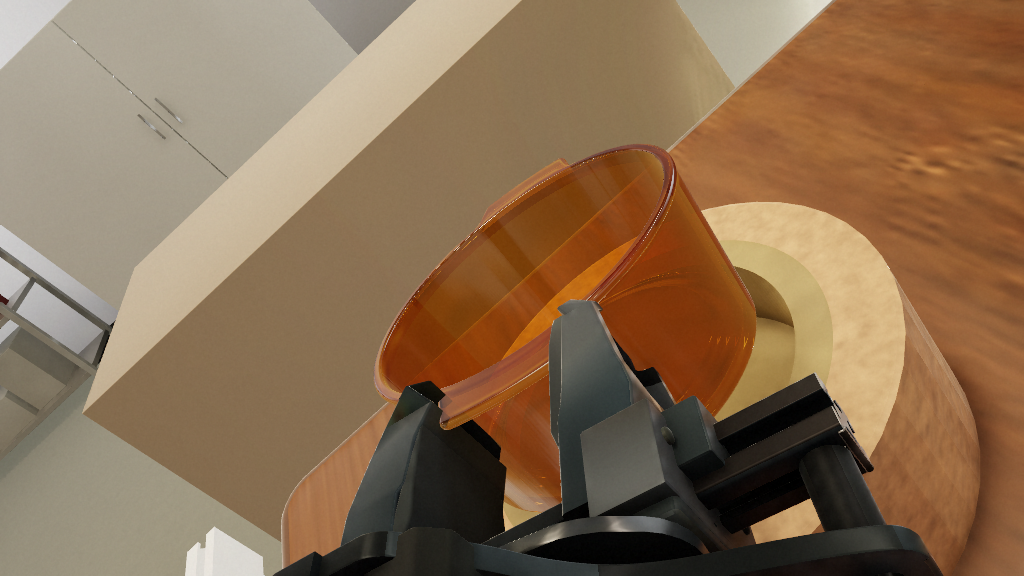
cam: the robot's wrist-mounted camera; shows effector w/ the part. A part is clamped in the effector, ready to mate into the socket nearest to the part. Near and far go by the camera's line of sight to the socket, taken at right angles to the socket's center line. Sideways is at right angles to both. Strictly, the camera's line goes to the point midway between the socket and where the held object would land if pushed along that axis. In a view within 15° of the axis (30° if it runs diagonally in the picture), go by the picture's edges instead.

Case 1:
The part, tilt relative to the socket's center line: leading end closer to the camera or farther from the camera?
Closer

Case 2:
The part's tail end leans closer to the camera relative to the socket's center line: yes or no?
No

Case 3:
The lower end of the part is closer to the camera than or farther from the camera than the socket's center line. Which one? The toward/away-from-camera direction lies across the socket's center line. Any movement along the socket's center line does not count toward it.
Closer

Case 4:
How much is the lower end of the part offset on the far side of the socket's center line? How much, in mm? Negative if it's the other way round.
-8.8

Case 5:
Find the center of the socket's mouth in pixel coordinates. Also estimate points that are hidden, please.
(644, 383)

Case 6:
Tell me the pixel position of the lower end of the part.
(612, 382)

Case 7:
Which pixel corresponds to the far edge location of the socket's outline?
(583, 321)

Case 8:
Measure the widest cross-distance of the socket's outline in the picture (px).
319

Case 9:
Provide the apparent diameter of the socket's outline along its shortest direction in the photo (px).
208

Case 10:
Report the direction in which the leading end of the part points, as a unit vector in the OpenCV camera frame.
[0.60, 0.72, 0.35]

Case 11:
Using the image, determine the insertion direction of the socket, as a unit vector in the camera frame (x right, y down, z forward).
[0.61, 0.63, 0.47]

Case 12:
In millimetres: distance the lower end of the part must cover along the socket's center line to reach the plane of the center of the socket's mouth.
14.5 mm

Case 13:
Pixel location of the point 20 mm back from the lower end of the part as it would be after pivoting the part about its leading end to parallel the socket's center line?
(564, 332)

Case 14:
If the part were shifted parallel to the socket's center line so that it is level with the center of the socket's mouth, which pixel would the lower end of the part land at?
(643, 414)
